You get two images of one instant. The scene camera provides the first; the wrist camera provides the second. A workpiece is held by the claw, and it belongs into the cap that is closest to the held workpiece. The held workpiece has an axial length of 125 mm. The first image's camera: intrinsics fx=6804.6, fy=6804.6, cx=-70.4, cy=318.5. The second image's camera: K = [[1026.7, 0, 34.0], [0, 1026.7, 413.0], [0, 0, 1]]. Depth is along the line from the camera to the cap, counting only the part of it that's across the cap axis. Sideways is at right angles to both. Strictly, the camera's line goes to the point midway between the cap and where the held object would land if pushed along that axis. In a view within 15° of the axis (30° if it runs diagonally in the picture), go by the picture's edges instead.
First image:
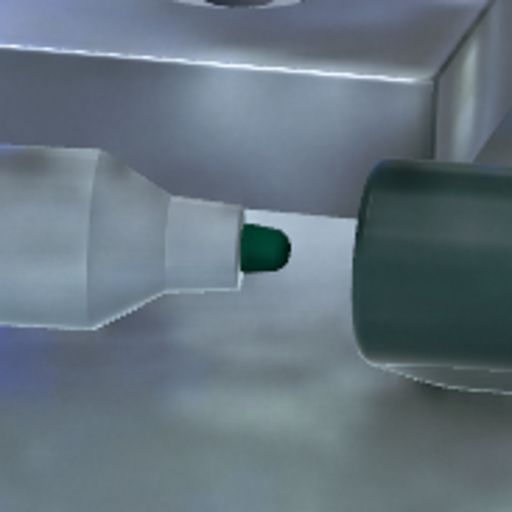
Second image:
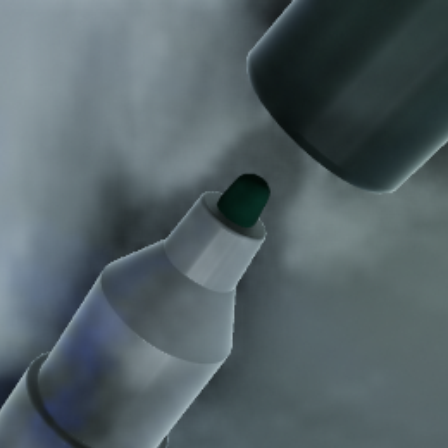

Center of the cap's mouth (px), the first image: (372, 260)
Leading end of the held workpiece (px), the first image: (290, 250)
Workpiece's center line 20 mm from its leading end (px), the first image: (49, 237)
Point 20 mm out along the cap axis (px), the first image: (136, 242)
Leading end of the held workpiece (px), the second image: (260, 178)
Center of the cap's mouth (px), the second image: (320, 123)
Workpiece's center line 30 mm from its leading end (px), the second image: (99, 405)
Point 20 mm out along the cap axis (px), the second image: (174, 277)
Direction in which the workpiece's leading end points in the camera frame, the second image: [0.44, -0.67, -0.60]
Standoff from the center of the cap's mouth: 7.0 mm
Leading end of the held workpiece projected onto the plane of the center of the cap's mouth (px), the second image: (315, 119)
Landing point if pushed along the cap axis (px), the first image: (374, 257)

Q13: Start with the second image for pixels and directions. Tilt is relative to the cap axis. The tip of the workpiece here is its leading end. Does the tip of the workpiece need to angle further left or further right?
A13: Further right

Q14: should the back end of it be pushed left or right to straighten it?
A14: left

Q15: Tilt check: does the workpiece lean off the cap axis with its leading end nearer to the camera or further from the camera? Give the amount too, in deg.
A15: Further, 0.9°

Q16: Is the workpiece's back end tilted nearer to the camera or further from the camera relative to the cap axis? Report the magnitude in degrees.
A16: Nearer, 0.9°

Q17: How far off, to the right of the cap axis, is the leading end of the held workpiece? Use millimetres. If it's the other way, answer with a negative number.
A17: -0.5

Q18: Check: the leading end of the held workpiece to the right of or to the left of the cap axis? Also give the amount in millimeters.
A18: Left, 0.5 mm
